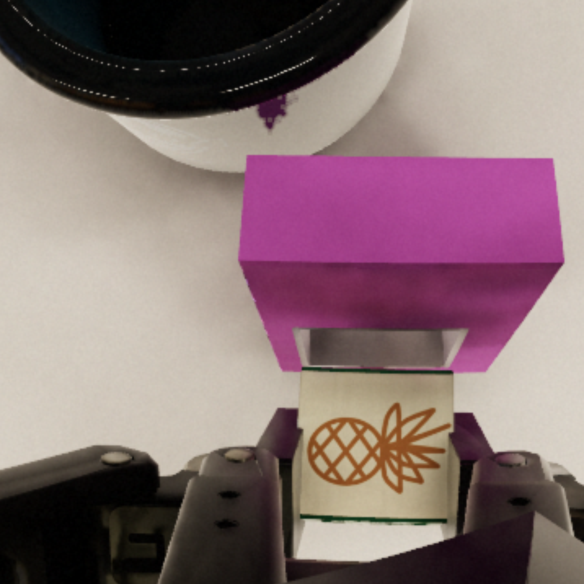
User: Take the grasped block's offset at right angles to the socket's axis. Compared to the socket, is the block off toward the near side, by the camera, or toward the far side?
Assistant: Toward the near side, 12.2 mm.

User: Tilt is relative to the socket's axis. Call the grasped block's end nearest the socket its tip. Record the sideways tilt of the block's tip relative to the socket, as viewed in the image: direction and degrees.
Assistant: Right, 2°
